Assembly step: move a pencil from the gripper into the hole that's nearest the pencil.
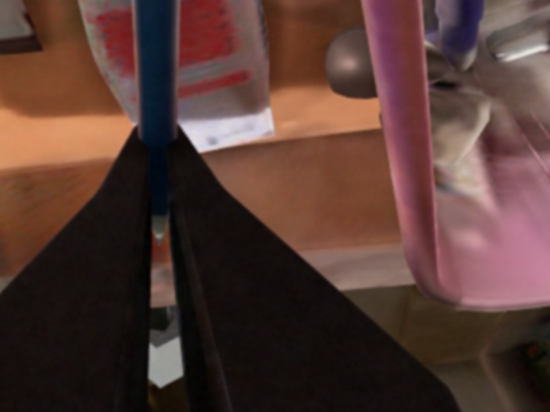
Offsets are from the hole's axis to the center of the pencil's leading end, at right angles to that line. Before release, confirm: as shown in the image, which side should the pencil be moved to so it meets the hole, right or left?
Left
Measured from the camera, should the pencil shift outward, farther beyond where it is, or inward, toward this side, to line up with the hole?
Outward
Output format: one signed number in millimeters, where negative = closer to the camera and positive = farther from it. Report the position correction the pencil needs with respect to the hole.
1.7
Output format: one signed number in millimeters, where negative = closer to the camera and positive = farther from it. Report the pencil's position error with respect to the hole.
-1.7
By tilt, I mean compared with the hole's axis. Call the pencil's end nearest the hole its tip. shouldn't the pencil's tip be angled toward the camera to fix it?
no
